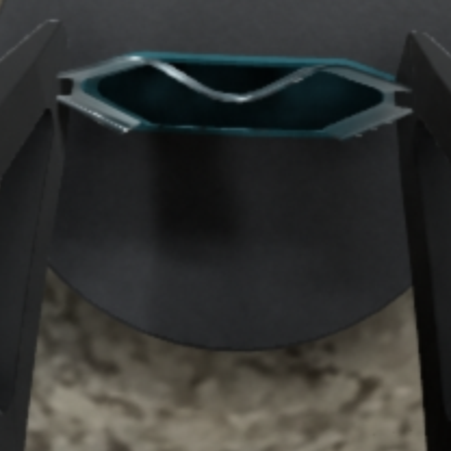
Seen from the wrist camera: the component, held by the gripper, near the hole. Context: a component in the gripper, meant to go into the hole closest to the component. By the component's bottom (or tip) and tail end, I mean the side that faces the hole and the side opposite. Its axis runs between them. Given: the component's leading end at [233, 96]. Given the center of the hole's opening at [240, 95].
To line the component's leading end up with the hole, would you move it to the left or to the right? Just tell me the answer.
right
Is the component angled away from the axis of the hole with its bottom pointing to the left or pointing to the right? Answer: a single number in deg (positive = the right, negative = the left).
0
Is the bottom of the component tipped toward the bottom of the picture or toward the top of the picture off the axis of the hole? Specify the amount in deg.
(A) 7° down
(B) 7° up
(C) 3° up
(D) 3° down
C
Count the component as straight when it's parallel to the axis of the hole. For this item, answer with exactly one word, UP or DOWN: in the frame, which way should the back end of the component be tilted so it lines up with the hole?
UP
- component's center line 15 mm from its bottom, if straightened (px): [233, 94]
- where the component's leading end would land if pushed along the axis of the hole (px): [233, 96]
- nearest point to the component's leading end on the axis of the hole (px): [240, 95]
